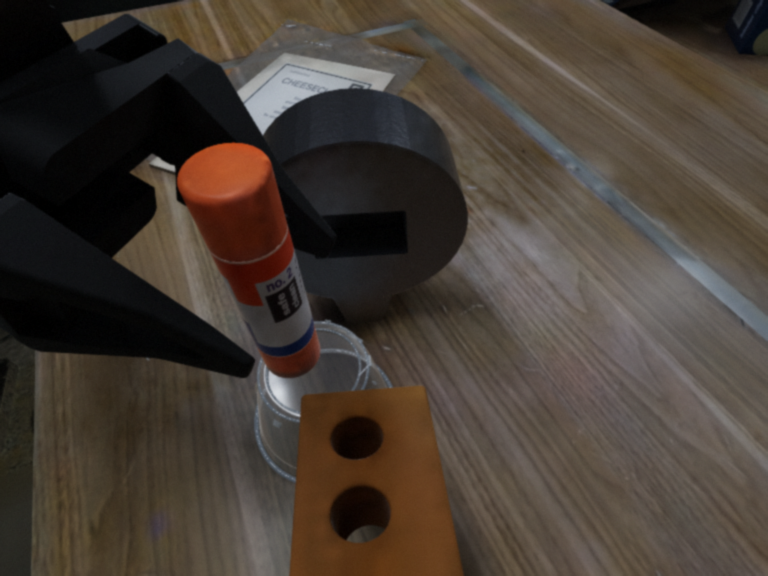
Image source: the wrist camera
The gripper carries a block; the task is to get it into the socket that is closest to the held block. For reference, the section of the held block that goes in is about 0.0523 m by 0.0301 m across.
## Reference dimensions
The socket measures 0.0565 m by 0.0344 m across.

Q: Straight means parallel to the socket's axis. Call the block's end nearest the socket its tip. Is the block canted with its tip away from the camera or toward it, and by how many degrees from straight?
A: Tip away from the camera, 15°
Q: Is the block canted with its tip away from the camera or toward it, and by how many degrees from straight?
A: Tip away from the camera, 15°
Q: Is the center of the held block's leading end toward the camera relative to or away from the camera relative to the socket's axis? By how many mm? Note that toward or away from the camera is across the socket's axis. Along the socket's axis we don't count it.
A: Toward, 0.5 mm
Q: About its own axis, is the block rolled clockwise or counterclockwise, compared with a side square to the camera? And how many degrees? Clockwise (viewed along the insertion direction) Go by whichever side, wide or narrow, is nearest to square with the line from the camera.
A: 0°
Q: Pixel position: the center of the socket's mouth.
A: (358, 236)
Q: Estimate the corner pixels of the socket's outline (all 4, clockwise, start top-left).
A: (303, 216), (409, 210), (407, 253), (312, 259)
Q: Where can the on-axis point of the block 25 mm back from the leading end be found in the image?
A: (371, 465)
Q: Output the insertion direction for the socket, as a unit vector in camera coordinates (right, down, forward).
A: [-0.08, -0.79, 0.61]
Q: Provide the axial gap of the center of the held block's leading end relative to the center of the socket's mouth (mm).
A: 103.1 mm
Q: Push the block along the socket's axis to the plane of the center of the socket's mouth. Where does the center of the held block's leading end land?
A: (357, 235)
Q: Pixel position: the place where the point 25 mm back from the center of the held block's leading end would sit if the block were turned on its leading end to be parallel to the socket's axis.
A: (371, 472)
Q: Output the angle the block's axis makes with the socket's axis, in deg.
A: 15°
